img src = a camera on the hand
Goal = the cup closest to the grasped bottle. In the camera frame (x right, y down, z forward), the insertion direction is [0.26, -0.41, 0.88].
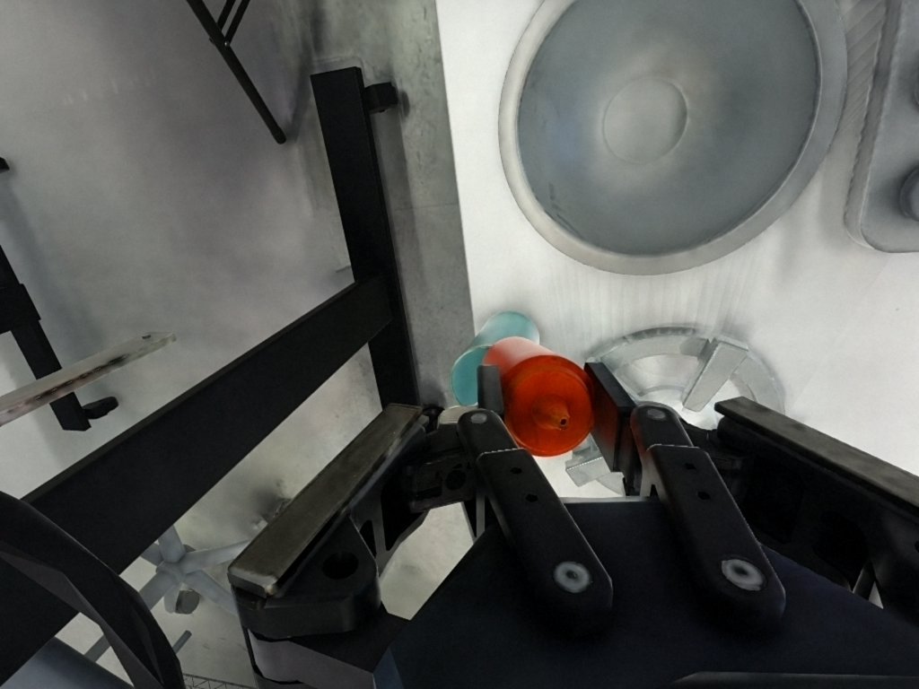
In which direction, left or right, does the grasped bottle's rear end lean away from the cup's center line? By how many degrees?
Right, 8.7°
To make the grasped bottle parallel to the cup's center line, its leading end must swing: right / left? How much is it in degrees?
Right, 8.7°
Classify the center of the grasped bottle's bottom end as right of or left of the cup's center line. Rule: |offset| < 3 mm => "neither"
Right
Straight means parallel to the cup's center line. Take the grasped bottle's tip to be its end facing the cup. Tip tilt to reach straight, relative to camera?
23.3° toward the camera.
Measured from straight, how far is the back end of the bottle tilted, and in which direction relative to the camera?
23.3°, toward the camera
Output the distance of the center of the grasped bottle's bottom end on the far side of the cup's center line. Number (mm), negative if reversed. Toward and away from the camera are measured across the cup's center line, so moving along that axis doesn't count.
-19.3
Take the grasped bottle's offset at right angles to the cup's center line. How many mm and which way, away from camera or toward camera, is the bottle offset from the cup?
19.3 mm toward the camera.
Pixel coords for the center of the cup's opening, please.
[491, 385]
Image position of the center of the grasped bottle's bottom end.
[514, 369]
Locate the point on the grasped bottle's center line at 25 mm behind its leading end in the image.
[521, 377]
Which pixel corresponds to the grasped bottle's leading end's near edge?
[524, 337]
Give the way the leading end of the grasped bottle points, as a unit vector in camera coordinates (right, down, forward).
[-0.01, -0.10, 1.00]
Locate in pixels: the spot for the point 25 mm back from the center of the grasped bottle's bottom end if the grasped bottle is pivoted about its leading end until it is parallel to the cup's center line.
[506, 394]
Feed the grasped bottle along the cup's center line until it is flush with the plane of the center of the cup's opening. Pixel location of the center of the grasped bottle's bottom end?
[516, 362]
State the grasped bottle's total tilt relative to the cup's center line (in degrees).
24.8°
